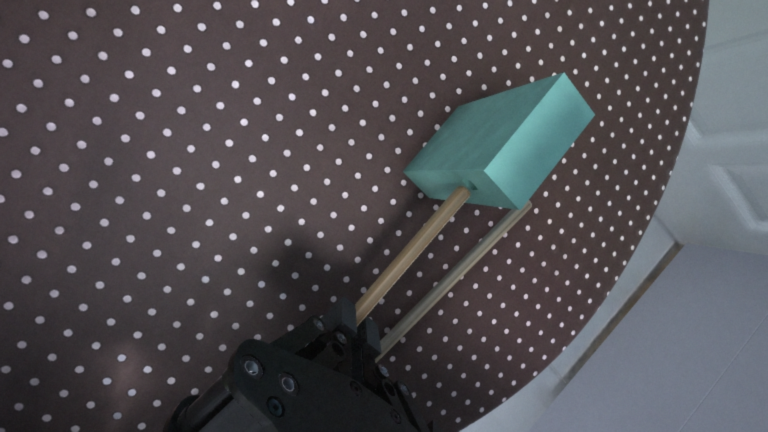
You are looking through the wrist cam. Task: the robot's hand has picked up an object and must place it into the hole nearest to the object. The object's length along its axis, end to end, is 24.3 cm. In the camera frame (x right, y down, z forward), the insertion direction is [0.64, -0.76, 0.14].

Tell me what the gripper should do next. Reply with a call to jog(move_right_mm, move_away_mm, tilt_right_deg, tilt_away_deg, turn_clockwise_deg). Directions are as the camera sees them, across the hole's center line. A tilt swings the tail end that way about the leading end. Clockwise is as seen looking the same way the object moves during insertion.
jog(0.0, -1.9, 2, -4, 0)
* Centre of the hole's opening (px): [469, 184]
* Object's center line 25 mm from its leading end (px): [427, 233]
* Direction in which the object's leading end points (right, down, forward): [0.66, -0.75, 0.07]
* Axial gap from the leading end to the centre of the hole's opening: 2 mm
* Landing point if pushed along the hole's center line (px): [468, 185]
